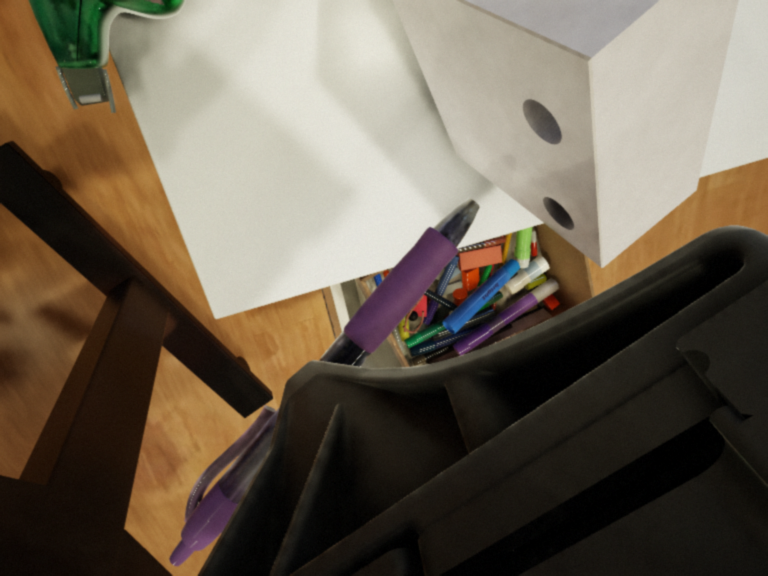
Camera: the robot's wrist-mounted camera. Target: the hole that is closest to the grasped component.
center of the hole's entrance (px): (541, 122)
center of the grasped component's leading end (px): (474, 202)
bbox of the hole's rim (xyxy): [522, 99, 561, 144]
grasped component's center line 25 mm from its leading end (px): (420, 267)
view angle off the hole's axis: 66°
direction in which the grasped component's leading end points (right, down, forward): [0.64, -0.77, -0.04]
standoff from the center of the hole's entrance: 29.0 mm
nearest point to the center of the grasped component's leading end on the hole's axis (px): (464, 187)
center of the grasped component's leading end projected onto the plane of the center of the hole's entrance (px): (549, 138)

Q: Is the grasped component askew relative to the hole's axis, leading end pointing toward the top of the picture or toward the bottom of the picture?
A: up

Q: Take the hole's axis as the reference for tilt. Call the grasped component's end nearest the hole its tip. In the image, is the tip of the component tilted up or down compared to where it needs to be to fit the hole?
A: up

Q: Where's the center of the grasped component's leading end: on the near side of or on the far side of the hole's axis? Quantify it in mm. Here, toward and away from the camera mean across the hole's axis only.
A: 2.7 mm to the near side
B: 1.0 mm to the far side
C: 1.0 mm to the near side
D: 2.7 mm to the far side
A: D

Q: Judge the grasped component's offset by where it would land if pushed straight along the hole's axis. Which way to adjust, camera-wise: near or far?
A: Near.

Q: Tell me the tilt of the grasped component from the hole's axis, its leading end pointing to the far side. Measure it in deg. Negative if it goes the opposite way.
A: 0

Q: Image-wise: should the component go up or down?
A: Up

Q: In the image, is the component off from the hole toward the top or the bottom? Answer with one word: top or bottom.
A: bottom
